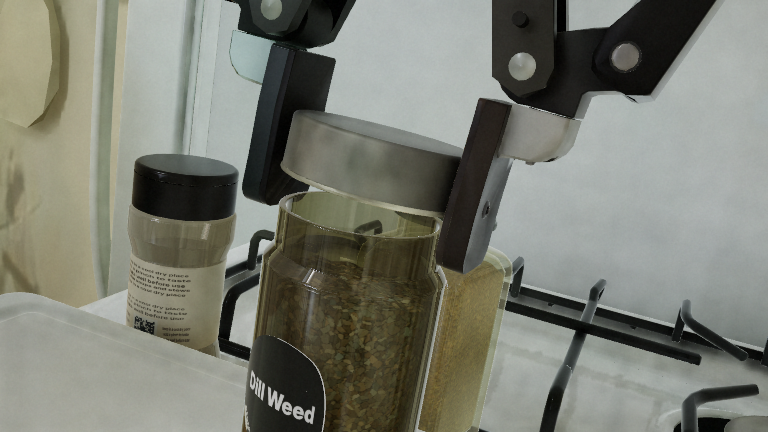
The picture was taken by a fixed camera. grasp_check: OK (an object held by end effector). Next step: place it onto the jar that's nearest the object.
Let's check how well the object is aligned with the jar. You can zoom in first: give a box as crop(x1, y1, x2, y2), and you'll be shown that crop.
crop(160, 50, 520, 410)
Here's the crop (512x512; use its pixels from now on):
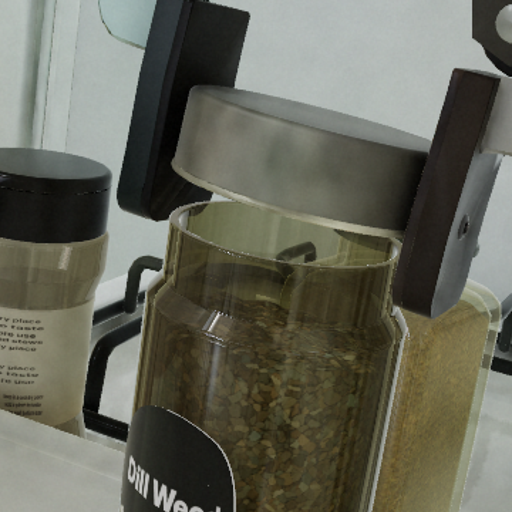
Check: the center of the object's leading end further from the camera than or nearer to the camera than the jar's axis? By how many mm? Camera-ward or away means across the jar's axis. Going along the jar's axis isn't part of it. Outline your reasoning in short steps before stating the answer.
Lower end at [305, 197], jar at [289, 231]
Gap along the axis ≈ 5.2 mm
Pushed straight on, it lands at [300, 227]
Its miss has a component of 5.7 px further from the camera
Scale that way ≈ 1.46 px/mm
Offset = 5.7 / 1.46 = 3.9 mm
So: 3.9 mm further
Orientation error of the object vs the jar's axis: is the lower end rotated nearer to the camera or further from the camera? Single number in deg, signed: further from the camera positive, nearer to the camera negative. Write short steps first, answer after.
If it were straight, the object would be seen about 78° from end-on
It's seen about 81° from end-on
Its rear end leans 81 - 78 = 3° further from the camera, so its lower end points nearer to the camera
So: -3
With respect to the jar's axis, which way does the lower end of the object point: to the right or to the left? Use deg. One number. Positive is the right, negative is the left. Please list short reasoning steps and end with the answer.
Lower end at [305, 197]
10 mm back along its center line: [319, 138]
If it were straight, that would be at [314, 138]
The difference has a component of 5.5 px to the right
At about 6.11 px/mm, that's 5.5 / 6.11 = 0.9 mm
Its rear end leans asin(0.9 / 10) = 5° that way, so its lower end points to the left
So: -5
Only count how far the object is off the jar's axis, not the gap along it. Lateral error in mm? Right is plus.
1.7 mm
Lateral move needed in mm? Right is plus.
-1.7 mm
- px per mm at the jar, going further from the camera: 1.5
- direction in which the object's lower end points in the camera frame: [-0.25, 0.95, 0.19]
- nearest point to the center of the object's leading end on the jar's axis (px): [294, 200]
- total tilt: 6°
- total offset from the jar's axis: 4.2 mm
